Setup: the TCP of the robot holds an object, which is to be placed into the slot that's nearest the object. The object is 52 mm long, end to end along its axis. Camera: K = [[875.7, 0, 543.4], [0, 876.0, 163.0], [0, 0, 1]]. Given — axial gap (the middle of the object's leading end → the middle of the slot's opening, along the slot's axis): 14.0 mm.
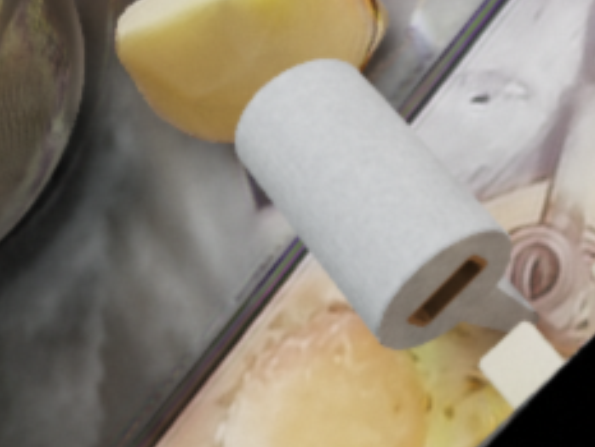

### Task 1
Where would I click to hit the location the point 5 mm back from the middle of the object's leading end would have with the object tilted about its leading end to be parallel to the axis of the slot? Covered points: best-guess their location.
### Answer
x=520, y=362
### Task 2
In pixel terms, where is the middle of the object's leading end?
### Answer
x=502, y=341
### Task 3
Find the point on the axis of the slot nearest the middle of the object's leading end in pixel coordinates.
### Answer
x=495, y=347
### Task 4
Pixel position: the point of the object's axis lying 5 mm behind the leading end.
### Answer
x=520, y=363
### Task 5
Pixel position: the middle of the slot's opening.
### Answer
x=448, y=291
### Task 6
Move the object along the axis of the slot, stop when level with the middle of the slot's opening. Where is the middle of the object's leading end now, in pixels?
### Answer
x=455, y=285
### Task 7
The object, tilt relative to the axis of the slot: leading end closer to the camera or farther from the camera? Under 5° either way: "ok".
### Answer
ok
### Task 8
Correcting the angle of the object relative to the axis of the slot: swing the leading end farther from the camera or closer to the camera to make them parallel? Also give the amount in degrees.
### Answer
0.3° farther
